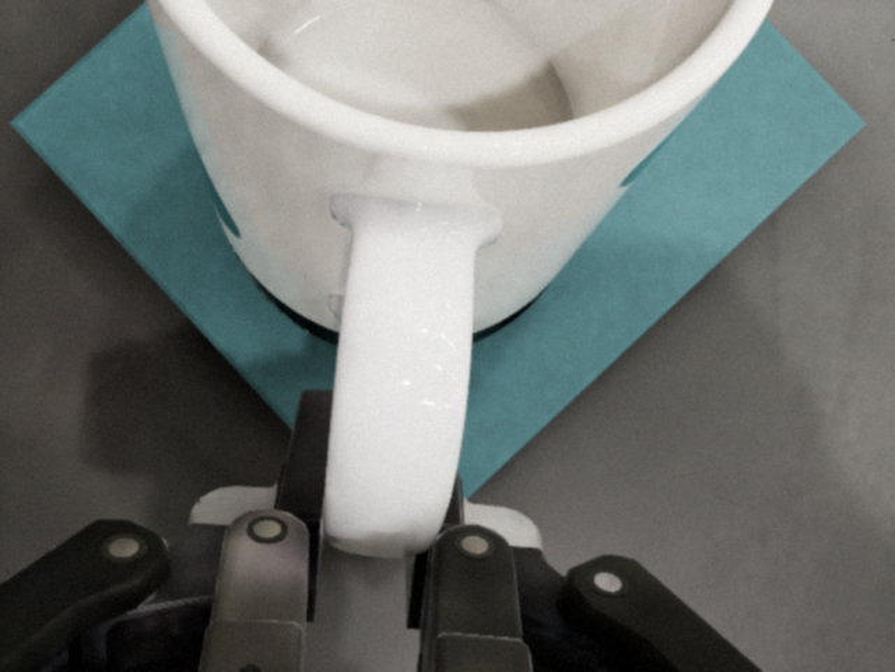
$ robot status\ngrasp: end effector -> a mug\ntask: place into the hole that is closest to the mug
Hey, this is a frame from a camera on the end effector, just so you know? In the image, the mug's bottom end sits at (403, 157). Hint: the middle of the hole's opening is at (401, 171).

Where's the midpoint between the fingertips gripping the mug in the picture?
(372, 442)

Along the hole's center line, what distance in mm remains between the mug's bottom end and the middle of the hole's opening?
Can't tell exactly from nearly end-on: about 0 to 20 mm. A side view would help.

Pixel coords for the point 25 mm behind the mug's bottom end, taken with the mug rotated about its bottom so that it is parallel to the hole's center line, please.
(399, 128)

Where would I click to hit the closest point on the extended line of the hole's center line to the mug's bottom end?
(399, 159)

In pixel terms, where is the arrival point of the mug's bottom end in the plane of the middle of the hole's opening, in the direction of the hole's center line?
(405, 170)

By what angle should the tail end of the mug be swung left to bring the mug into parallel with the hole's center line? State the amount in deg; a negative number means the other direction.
+6

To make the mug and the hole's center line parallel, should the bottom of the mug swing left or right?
right

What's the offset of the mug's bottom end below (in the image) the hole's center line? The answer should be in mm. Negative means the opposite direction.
-0.4

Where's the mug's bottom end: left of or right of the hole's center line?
right

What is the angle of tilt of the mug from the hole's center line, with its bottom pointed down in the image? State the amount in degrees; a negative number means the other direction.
+9

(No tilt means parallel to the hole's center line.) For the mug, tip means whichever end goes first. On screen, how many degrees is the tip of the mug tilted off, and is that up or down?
9°, down

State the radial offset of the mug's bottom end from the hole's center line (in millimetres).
1.0
